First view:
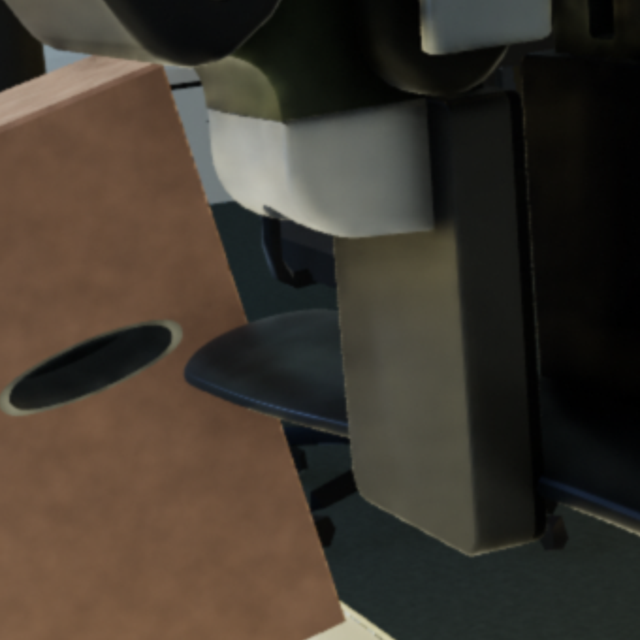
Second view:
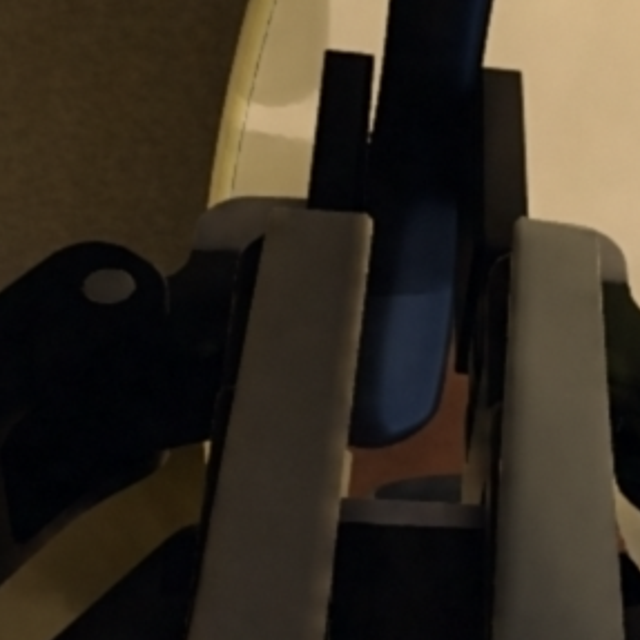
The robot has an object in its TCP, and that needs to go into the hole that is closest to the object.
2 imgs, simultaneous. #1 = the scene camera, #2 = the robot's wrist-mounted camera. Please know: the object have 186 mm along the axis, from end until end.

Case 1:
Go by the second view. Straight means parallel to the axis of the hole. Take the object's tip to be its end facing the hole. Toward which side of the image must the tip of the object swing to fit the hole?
Left
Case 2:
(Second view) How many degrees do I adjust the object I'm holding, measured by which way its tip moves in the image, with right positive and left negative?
-2°
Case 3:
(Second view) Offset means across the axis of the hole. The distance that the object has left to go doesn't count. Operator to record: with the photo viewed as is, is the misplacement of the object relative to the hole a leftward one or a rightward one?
Leftward
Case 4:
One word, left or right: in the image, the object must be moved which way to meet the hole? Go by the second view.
right
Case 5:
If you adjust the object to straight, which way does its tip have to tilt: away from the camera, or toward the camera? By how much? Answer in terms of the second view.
Toward the camera, 5 degrees
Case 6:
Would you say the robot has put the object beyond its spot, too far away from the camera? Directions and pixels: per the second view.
No
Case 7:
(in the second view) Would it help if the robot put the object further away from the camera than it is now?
Yes
